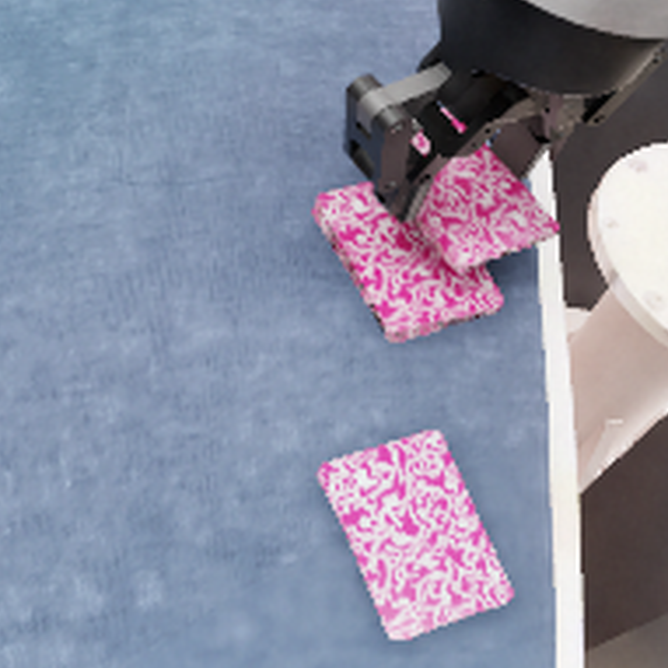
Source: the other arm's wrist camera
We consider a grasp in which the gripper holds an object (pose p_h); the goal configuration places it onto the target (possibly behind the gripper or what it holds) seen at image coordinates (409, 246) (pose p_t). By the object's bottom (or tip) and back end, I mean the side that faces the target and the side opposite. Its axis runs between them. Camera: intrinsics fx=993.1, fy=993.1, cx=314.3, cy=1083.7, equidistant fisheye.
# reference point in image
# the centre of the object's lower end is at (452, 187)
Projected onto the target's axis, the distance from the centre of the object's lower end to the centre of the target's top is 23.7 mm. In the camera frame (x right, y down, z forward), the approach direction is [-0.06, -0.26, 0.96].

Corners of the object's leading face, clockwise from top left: (342, 146), (446, 111), (559, 235), (457, 274)
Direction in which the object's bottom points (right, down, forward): [-0.10, -0.23, 0.97]
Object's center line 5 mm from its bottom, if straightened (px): (454, 182)
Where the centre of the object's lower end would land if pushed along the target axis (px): (443, 213)
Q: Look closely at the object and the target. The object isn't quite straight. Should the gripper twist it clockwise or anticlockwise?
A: clockwise
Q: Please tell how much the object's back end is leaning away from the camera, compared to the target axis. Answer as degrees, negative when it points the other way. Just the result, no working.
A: +2
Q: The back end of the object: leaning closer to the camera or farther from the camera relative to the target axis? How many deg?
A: 2° farther
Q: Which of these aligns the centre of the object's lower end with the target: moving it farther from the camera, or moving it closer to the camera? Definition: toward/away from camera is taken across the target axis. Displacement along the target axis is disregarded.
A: Closer
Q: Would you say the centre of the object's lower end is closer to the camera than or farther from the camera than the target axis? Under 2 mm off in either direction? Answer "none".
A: Farther
